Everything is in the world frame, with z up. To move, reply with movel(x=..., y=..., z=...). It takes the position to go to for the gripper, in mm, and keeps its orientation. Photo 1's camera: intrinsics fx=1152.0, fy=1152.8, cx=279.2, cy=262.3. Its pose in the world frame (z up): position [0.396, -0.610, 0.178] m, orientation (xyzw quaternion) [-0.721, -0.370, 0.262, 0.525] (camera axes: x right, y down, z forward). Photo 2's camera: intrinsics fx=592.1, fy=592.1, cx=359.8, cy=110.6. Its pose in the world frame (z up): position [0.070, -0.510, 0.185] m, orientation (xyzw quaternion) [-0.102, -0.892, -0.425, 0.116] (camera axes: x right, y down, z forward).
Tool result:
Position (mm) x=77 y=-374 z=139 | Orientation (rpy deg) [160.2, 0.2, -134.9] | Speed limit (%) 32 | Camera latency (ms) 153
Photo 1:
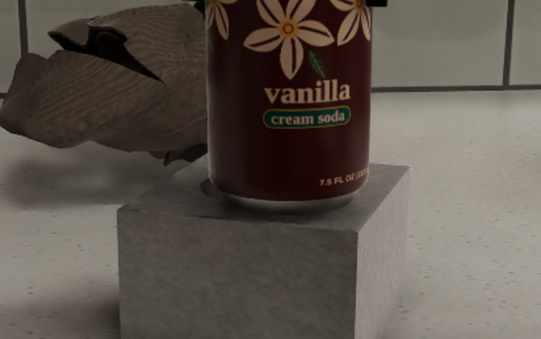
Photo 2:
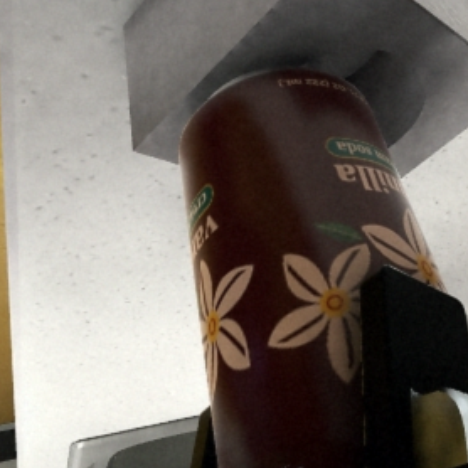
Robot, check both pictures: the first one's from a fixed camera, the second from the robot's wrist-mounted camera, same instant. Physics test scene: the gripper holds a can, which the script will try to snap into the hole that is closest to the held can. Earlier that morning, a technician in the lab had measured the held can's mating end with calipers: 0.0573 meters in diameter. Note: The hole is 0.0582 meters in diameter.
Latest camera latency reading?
153 ms
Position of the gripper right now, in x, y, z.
x=77 y=-374 z=139
